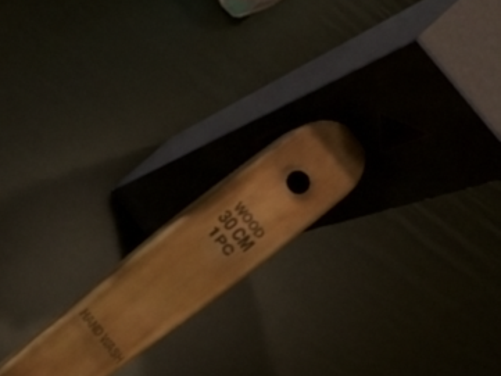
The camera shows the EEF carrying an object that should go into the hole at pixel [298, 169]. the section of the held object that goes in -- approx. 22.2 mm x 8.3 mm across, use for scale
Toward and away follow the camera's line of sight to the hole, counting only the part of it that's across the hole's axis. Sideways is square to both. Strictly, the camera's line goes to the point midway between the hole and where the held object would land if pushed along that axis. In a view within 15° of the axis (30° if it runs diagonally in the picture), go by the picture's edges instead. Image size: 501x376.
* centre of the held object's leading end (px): [344, 139]
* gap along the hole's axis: 3.5 mm
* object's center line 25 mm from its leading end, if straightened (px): [287, 193]
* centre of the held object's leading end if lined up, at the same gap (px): [291, 176]
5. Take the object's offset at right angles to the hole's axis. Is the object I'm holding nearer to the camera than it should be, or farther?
It's nearer than it should be.
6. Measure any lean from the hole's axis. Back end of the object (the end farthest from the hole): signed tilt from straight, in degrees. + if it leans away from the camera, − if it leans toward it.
4°
